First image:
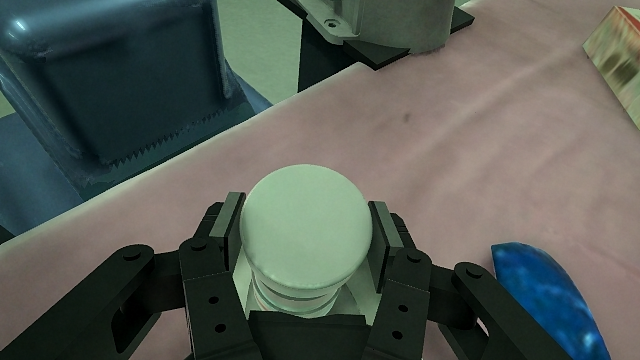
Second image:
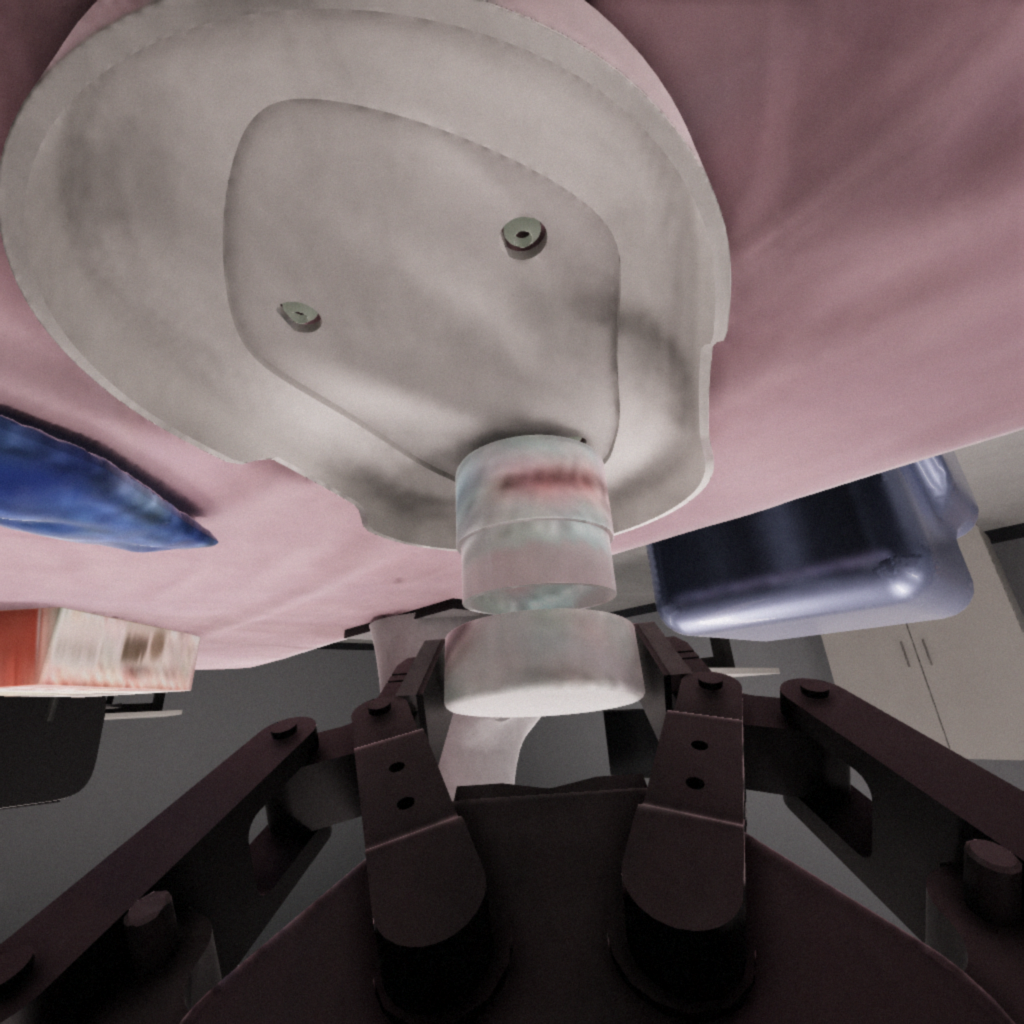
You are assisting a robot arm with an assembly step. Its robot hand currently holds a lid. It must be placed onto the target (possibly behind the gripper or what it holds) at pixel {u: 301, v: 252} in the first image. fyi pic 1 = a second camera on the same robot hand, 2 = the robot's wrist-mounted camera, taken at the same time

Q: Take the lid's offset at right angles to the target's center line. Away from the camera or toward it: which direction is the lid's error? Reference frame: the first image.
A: Away from the camera.
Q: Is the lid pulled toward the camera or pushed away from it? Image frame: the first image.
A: pushed
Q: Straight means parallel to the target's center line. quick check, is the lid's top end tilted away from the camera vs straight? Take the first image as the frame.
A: no
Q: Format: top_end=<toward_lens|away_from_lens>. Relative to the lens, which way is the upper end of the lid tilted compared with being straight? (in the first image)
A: top_end=toward_lens
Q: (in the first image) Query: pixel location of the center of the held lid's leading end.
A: x=304, y=235
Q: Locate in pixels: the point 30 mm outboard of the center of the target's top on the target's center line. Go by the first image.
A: x=305, y=222
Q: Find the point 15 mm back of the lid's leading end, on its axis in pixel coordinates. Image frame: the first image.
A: x=306, y=223
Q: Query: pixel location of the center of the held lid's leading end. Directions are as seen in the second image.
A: x=539, y=637
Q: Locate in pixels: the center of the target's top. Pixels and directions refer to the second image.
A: x=539, y=602
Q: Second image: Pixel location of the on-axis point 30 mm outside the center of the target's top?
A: x=547, y=711
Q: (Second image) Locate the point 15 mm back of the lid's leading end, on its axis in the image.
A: x=543, y=690
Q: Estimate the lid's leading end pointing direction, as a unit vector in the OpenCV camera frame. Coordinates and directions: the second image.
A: [-0.05, -0.88, 0.48]
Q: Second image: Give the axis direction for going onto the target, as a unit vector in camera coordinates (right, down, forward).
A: [-0.06, -0.93, 0.37]
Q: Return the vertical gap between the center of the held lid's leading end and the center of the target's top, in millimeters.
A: 10 mm
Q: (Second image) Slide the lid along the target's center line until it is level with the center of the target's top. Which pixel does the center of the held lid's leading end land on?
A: x=536, y=604
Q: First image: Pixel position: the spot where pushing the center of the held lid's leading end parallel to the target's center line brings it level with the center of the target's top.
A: x=303, y=244
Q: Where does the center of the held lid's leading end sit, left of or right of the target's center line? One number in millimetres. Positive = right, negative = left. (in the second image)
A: -1
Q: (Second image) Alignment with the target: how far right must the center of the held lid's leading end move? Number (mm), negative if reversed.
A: 1
